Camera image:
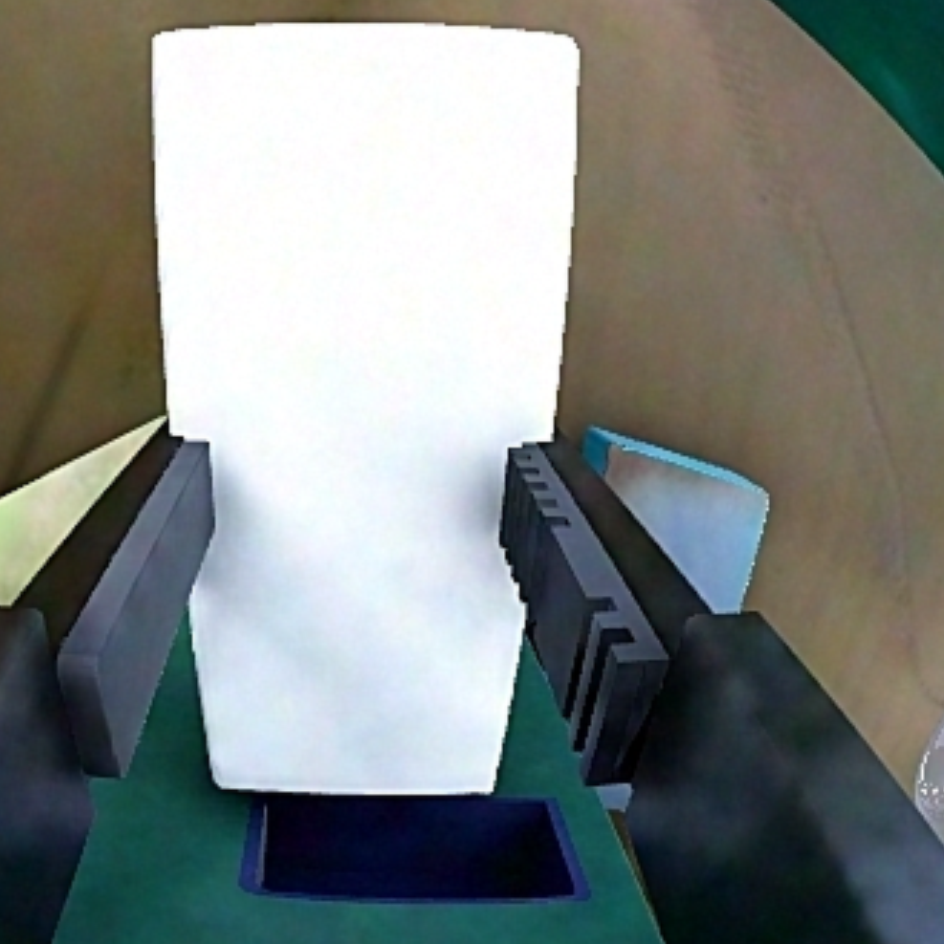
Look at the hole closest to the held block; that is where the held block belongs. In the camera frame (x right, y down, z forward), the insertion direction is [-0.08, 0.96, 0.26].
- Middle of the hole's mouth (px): (414,846)
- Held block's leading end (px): (354,756)
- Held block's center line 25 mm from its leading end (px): (355,636)
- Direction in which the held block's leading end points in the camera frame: [0.00, 0.92, 0.38]
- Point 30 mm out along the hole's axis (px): (444,692)
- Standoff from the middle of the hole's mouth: 8.2 mm
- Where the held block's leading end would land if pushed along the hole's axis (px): (349,793)
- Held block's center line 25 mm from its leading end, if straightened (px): (369,626)
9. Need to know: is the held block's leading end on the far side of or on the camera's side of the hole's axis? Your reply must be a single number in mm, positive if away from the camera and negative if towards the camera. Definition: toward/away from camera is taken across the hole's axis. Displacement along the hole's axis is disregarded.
11.0
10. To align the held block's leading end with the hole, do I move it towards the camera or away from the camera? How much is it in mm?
11.0 mm towards
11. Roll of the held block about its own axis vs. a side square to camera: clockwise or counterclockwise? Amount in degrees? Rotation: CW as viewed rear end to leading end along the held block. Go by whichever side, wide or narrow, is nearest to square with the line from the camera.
0°
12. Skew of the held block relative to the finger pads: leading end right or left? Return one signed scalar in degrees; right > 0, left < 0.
0
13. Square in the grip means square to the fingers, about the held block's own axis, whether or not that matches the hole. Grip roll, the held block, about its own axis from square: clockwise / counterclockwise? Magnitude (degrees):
0°
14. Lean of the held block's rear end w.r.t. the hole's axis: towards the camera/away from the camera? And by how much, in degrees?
8° towards
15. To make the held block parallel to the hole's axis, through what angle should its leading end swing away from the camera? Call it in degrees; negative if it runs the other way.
-8
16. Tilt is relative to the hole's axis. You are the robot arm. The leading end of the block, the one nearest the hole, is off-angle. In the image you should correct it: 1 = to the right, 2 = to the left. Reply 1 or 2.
2
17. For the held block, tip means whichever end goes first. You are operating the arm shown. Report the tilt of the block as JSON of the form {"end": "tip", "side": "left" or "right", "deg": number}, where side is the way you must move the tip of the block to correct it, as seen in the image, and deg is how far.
{"end": "tip", "side": "left", "deg": 4}
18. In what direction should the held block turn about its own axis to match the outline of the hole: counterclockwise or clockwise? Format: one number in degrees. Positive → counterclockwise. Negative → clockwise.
1
